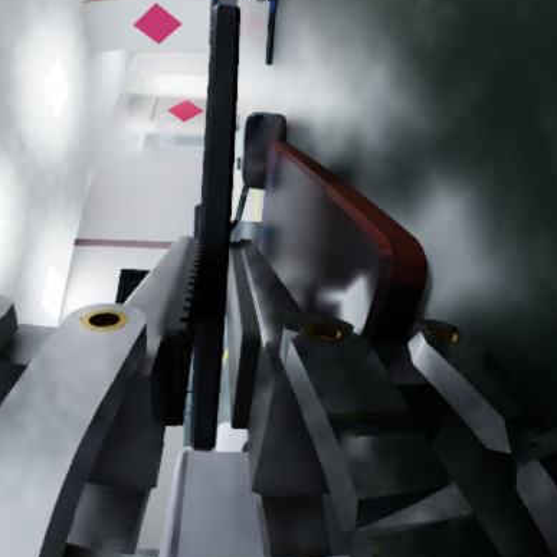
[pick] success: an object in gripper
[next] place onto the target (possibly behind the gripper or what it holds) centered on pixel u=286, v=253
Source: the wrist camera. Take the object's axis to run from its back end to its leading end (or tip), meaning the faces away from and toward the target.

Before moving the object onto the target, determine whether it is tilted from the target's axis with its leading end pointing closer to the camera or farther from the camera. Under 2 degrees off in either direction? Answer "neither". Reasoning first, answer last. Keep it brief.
If it were straight, the object would be seen about 87° from end-on
It's seen about 88° from end-on
Its back end leans 88 - 87 = 1° farther from the camera, so its leading end points closer to the camera
=> neither

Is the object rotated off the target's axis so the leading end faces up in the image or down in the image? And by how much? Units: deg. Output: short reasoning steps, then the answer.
Leading end at (224, 251)
10 mm back along its center line: (200, 250)
If it were straight, that would be at (200, 250)
The difference has a component of 0.1 px up in the image
At about 2.32 px/mm, that's 0.1 / 2.32 = 0.0 mm
Its back end leans asin(0.0 / 10) = 0° that way
=> 0 degrees
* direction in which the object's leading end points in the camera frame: [1.00, 0.06, -0.01]
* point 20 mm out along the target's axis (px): (243, 250)
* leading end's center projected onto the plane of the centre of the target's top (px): (288, 255)
